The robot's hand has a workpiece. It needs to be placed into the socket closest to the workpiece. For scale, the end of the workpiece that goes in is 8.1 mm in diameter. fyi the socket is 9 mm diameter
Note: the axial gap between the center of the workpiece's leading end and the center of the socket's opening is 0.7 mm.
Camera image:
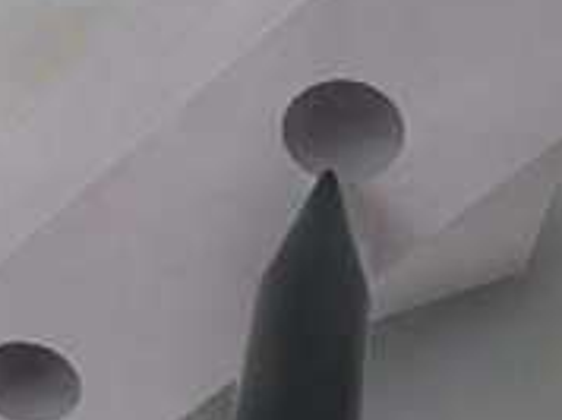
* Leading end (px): [329, 169]
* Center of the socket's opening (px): [343, 132]
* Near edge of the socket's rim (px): [348, 79]
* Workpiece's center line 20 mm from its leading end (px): [307, 341]
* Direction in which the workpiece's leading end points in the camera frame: [0.13, -0.59, 0.80]
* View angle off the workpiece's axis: 35°
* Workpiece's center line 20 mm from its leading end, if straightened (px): [310, 344]
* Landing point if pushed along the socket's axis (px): [330, 163]

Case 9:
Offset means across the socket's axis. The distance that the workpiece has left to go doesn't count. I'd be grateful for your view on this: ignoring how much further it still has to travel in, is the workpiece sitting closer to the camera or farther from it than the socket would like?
farther

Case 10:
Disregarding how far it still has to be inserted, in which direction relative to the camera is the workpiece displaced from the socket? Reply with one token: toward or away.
away

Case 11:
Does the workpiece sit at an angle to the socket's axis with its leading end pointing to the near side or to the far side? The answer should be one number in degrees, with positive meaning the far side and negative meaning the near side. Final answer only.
0
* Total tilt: 1°
